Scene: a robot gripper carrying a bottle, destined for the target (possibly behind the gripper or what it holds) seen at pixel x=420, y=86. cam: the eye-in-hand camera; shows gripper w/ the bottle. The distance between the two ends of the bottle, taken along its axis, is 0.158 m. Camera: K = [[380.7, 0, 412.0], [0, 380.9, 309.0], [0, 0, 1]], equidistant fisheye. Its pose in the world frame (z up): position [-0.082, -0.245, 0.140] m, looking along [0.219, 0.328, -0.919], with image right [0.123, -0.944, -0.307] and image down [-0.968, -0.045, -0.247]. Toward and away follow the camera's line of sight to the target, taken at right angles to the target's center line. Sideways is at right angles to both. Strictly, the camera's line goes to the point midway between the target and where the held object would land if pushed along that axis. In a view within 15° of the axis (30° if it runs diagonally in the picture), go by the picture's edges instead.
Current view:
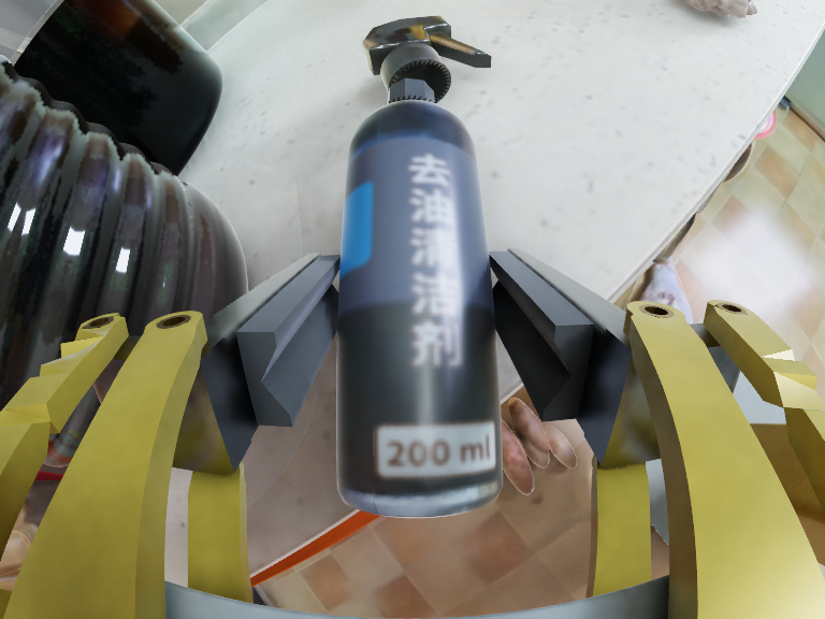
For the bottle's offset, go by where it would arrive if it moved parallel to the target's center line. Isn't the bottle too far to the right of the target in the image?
No
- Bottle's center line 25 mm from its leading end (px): (411, 135)
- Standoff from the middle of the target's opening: 5.0 mm
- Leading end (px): (410, 95)
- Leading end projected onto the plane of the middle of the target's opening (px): (407, 88)
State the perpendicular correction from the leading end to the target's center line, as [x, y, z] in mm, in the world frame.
[2.4, -5.4, -1.5]
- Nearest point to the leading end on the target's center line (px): (423, 92)
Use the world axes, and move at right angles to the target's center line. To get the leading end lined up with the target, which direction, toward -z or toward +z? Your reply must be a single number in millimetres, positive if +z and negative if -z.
-1.5
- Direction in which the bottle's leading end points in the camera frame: [-0.02, -0.96, 0.28]
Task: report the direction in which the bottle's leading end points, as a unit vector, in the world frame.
[0.99, 0.15, -0.01]
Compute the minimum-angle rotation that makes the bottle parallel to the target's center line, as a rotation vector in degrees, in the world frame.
[0, 0, 15]
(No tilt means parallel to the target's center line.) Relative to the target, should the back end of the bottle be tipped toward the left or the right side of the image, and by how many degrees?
Toward the right side, 15 degrees
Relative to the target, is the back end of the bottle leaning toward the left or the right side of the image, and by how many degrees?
Toward the left side, 15 degrees
